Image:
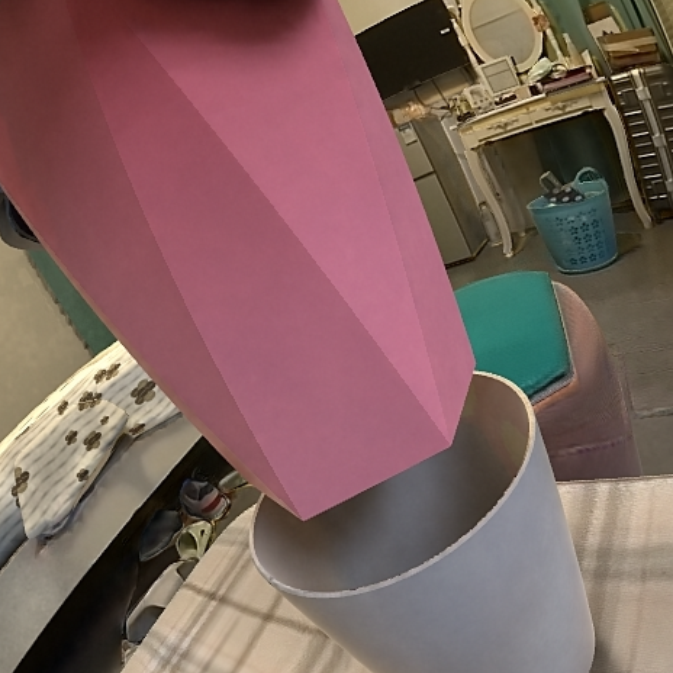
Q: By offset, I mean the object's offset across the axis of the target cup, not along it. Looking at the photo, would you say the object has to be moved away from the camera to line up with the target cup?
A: Yes
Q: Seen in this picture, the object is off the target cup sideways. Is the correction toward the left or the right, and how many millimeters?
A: Toward the left, 0.8 mm
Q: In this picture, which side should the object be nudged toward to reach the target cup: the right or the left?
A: It should be nudged toward the left.
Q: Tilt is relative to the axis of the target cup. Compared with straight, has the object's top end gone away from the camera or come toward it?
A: Away
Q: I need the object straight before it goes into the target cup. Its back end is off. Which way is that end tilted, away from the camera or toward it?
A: Away from the camera.
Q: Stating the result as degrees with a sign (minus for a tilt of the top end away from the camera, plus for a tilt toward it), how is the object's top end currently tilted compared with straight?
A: -1.5°
